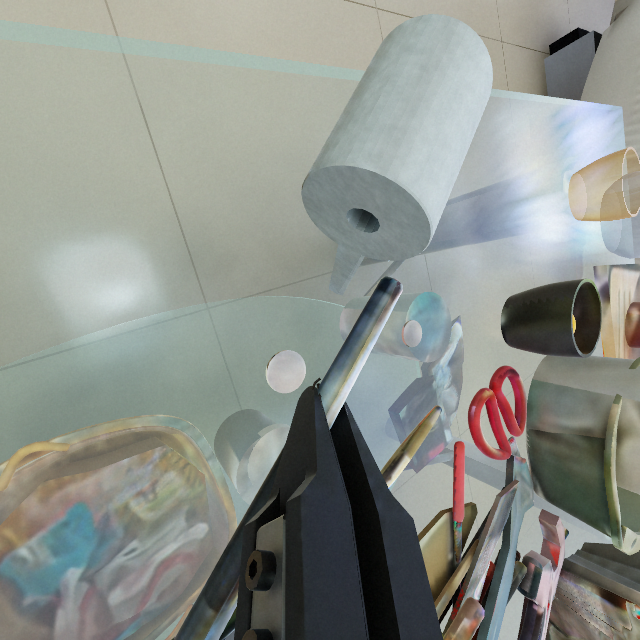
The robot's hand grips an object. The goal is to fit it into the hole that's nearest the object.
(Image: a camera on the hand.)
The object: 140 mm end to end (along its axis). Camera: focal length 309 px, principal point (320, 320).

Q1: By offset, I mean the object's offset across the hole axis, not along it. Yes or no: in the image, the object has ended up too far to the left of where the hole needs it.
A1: No

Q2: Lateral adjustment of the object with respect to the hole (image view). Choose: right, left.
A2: Left

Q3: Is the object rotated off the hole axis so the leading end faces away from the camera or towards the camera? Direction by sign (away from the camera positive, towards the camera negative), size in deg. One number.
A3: -16.2

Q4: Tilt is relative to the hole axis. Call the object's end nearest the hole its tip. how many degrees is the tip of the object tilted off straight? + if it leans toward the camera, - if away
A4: +16.2°

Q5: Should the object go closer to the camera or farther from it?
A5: Farther

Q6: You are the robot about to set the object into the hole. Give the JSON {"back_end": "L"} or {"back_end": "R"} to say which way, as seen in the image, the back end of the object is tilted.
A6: {"back_end": "L"}
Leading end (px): (394, 279)
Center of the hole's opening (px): (362, 221)
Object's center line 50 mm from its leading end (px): (310, 431)
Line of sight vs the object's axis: 79.6°
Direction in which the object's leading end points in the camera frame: [0.48, -0.88, -0.04]
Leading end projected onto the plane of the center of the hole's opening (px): (416, 228)
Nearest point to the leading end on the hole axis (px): (340, 267)
